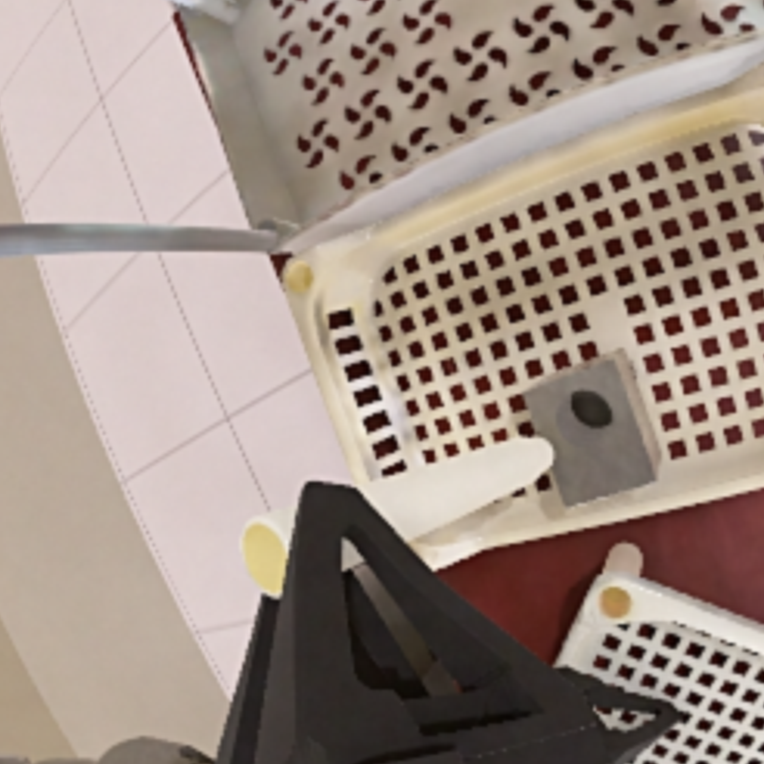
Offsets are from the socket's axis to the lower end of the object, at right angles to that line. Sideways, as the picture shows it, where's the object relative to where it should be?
Too far left

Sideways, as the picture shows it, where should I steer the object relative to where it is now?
Further right

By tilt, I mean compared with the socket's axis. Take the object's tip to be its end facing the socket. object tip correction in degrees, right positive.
-13

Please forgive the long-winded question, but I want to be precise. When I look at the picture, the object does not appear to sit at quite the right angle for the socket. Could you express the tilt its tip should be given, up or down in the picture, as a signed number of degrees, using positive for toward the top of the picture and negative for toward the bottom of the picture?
+3°

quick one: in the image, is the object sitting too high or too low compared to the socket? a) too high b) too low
b

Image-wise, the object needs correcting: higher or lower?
Higher
